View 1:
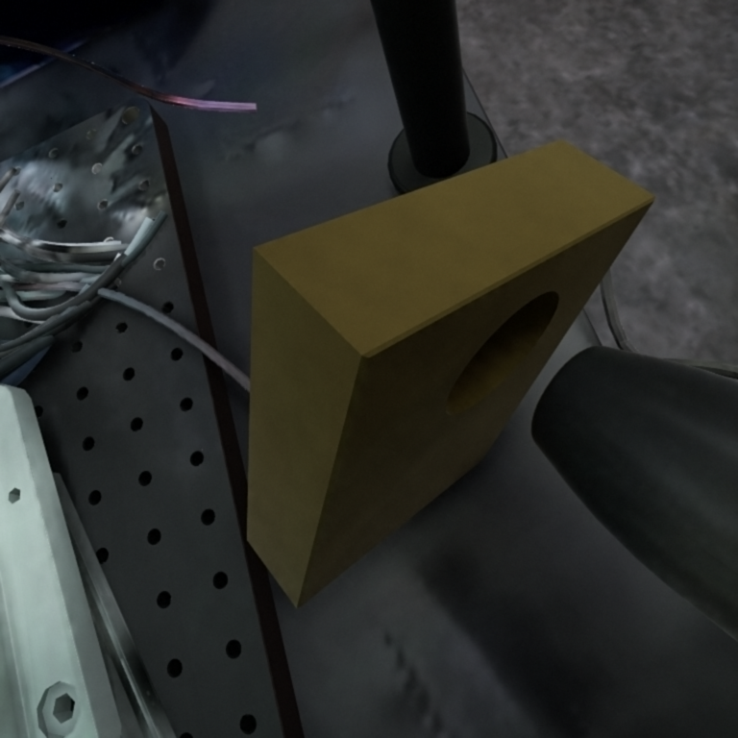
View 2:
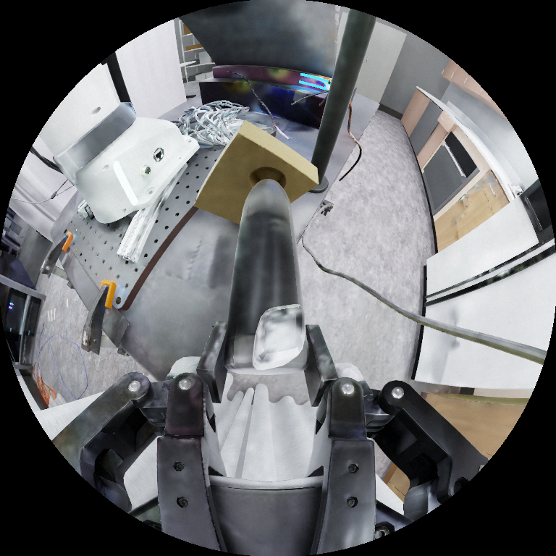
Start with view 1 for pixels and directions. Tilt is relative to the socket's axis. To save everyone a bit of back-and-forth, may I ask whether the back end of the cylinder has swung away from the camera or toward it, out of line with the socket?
Toward
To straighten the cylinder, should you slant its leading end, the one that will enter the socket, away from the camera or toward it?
toward
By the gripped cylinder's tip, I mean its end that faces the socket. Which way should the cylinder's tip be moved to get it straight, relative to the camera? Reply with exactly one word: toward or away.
toward
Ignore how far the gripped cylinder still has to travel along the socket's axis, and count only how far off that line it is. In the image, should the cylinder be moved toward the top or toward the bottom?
Bottom
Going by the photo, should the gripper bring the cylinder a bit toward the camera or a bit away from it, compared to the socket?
A bit away from the camera, 3.7 mm.
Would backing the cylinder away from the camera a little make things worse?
No
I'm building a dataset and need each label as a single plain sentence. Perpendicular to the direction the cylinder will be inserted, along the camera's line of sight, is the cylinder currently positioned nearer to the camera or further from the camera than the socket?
It is positioned nearer to the camera.
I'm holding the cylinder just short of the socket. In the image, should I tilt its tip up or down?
Up
